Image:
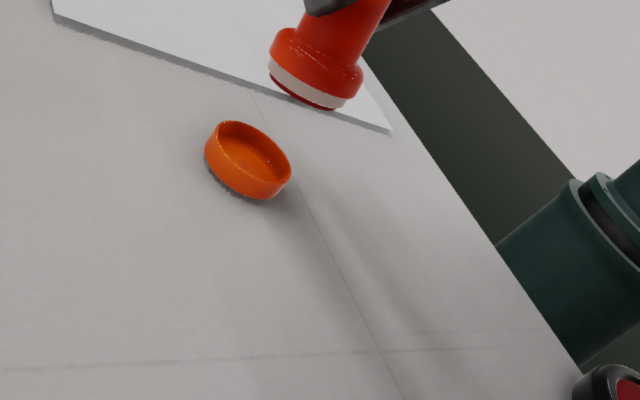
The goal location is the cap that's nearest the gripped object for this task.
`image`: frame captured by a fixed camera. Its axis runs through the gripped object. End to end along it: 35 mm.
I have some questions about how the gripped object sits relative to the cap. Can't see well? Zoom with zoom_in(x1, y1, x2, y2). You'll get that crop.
zoom_in(170, 0, 440, 270)
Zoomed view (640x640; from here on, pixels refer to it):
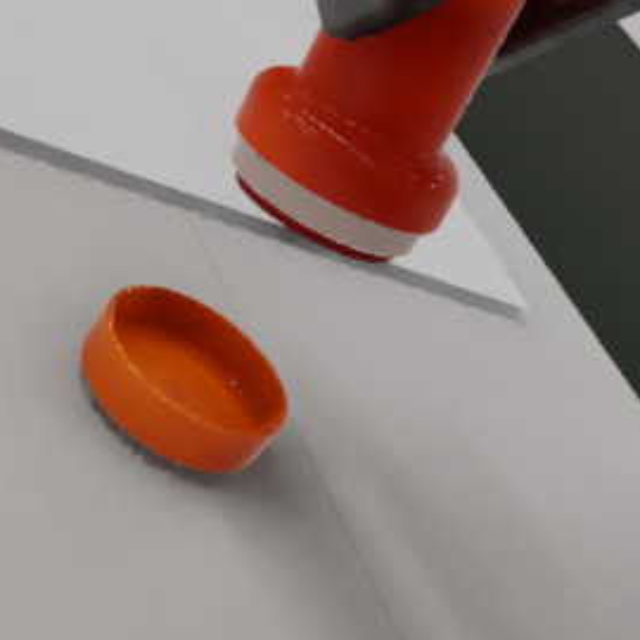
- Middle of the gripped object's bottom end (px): (315, 213)
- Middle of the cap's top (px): (201, 358)
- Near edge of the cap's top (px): (167, 401)
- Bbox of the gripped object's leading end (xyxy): [228, 162, 400, 267]
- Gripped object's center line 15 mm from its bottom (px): (378, 95)
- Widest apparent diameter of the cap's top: 214 px
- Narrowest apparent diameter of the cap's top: 103 px
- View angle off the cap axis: 61 deg
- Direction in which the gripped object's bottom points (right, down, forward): [-0.47, 0.78, 0.41]
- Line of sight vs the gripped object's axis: 74 deg
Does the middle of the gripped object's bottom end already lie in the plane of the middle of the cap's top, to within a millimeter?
No
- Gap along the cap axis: 22.6 mm
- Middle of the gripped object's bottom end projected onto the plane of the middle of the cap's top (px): (208, 353)
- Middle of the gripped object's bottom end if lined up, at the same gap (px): (308, 216)
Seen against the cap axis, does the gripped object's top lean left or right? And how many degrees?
Left, 9 deg
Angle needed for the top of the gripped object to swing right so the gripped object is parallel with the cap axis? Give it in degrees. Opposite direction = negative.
9
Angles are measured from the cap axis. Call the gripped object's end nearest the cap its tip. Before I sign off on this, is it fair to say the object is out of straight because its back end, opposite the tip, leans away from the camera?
Yes
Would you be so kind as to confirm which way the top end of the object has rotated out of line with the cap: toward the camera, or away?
Away
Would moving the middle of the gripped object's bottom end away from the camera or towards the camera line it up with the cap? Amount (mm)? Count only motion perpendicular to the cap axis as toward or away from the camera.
Towards, 2.0 mm
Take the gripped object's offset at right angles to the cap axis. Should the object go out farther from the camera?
No
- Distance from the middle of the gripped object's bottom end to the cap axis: 2.1 mm
